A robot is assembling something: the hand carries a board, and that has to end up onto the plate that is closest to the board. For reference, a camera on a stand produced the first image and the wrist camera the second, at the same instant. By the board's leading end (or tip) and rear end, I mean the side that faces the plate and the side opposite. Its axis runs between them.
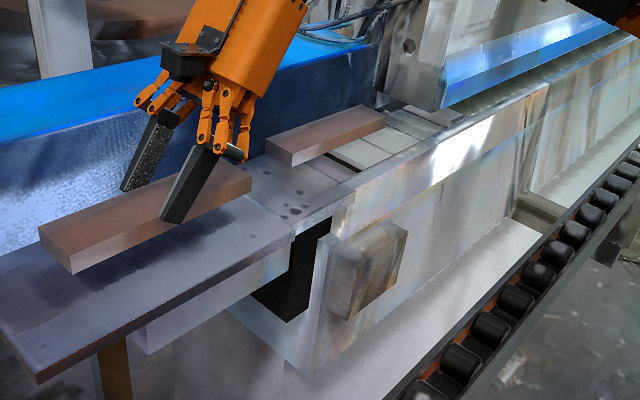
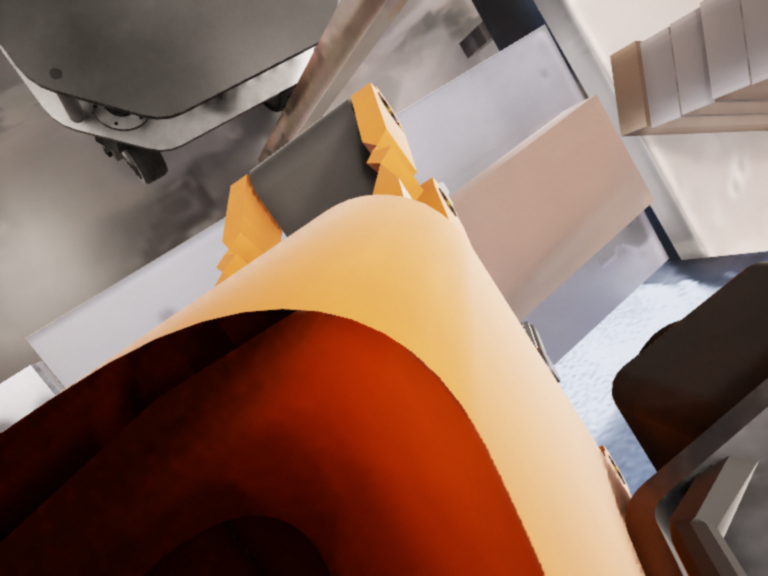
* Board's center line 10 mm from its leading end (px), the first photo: [156, 205]
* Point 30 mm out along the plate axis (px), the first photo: [140, 221]
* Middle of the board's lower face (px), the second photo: [431, 290]
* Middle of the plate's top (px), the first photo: [142, 249]
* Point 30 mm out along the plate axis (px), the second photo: [459, 285]
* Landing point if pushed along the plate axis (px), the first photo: [159, 247]

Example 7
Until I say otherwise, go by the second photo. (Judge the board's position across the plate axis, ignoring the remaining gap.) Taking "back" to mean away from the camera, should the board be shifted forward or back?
back
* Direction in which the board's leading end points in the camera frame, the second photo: [-0.36, 0.04, 0.93]

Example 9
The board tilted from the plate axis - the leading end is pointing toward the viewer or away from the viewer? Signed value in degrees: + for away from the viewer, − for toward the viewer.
0
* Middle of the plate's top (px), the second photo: [423, 288]
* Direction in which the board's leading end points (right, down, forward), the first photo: [-0.12, 0.83, 0.54]
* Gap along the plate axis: 34.3 mm
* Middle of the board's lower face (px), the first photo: [156, 215]

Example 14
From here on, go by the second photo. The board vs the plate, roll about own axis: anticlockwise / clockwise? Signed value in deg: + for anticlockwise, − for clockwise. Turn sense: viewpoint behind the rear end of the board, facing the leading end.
+1
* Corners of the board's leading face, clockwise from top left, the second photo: [165, 406], [563, 111], [618, 208], [260, 523]
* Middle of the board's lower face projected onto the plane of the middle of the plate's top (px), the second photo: [393, 293]

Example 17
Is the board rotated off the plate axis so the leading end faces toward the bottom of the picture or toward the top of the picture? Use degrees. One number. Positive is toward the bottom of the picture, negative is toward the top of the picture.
0
